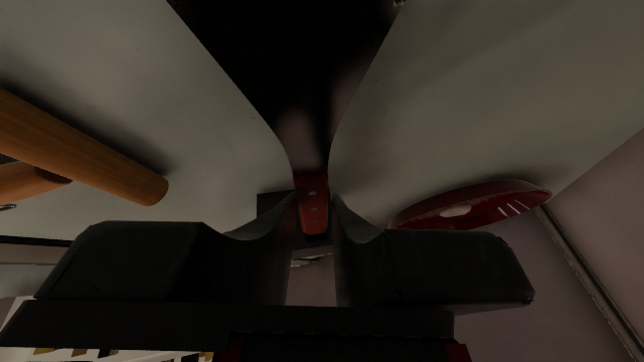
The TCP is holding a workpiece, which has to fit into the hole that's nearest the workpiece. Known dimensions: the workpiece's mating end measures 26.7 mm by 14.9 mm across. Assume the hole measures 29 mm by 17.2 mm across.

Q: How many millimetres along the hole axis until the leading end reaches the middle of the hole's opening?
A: Can't tell exactly when looking along the axis: roughly 0 to 21 mm. A side view would settle it.
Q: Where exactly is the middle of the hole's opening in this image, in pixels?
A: [316, 233]
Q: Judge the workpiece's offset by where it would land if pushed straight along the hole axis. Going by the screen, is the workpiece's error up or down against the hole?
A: The error is up on the screen.
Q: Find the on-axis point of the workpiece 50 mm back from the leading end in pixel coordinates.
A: [313, 211]
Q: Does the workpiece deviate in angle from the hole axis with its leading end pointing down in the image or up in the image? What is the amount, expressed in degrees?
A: Down, 1°
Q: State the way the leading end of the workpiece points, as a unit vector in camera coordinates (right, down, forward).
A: [-0.01, 0.49, 0.87]
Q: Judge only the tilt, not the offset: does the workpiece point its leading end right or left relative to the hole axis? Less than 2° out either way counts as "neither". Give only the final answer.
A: neither
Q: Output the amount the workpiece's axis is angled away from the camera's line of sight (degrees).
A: 17°
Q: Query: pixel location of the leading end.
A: [314, 227]
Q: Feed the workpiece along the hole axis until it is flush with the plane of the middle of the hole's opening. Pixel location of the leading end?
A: [314, 230]
